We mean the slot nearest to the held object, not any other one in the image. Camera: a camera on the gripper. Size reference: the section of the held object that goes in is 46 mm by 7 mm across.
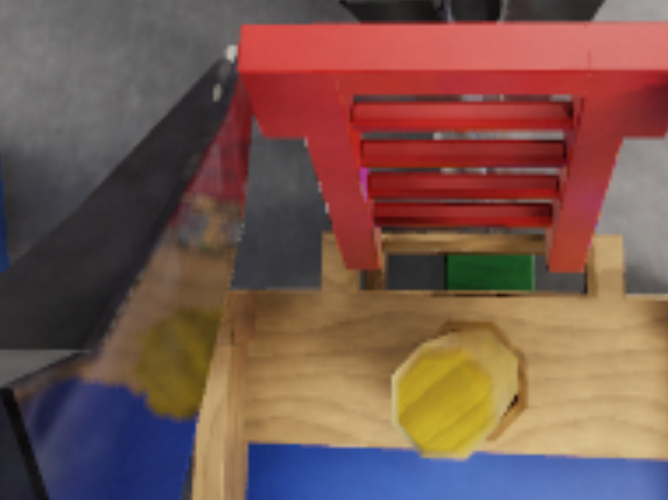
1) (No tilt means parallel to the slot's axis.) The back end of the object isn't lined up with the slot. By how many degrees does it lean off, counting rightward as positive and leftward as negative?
+5.3°
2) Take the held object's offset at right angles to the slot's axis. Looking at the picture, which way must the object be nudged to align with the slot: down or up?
Down
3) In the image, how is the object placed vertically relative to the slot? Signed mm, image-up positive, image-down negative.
+1.7 mm
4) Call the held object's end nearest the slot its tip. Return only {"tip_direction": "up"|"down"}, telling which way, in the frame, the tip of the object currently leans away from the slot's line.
{"tip_direction": "down"}
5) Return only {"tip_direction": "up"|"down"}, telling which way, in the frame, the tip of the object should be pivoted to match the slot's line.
{"tip_direction": "up"}
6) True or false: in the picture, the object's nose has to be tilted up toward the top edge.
True
